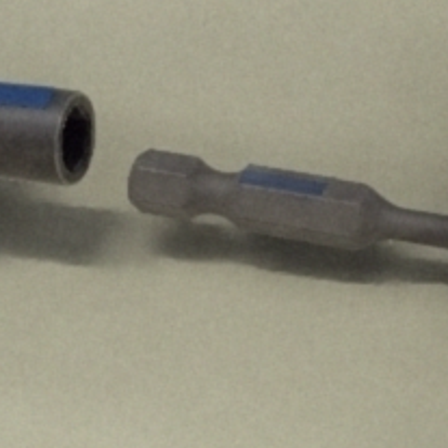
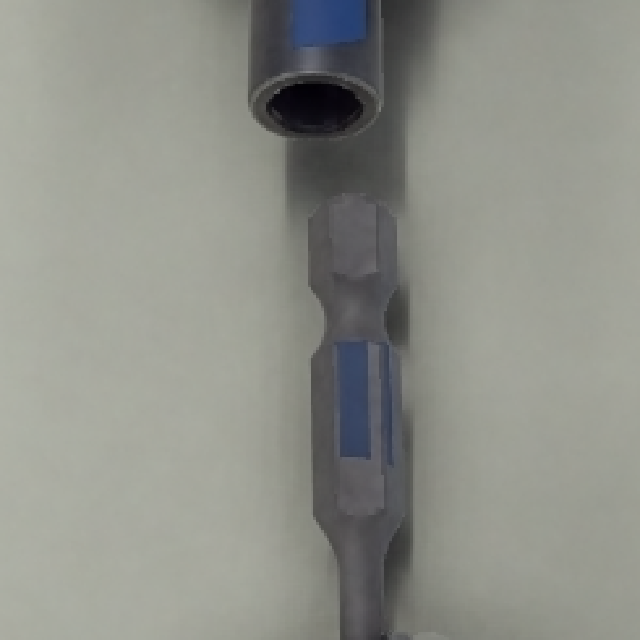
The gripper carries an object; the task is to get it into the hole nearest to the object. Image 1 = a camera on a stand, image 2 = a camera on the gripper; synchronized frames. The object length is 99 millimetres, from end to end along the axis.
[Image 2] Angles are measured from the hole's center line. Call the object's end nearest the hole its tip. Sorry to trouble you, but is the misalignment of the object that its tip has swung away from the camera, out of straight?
No
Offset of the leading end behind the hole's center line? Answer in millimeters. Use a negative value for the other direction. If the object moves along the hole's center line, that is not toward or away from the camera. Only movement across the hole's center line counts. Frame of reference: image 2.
+7.0
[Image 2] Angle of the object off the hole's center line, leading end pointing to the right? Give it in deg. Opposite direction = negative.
-1.1
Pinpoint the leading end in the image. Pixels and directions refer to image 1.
[135, 179]
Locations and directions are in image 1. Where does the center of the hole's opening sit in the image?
[77, 139]
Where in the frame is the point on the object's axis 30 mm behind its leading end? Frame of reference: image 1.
[406, 225]
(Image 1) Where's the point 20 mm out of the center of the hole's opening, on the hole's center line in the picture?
[253, 158]
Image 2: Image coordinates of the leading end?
[351, 206]
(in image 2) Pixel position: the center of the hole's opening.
[315, 109]
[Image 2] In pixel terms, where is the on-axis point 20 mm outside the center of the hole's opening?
[314, 353]
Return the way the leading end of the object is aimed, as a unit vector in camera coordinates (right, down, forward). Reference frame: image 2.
[-0.02, -0.98, 0.21]
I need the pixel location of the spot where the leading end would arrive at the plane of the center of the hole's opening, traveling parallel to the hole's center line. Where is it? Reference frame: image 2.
[351, 154]
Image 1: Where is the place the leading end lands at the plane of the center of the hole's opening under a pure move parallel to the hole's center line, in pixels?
[97, 174]
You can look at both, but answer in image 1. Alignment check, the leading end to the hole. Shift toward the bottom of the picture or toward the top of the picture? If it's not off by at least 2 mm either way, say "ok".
Up
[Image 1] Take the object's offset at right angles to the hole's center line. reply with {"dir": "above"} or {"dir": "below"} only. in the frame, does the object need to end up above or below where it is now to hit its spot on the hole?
{"dir": "above"}
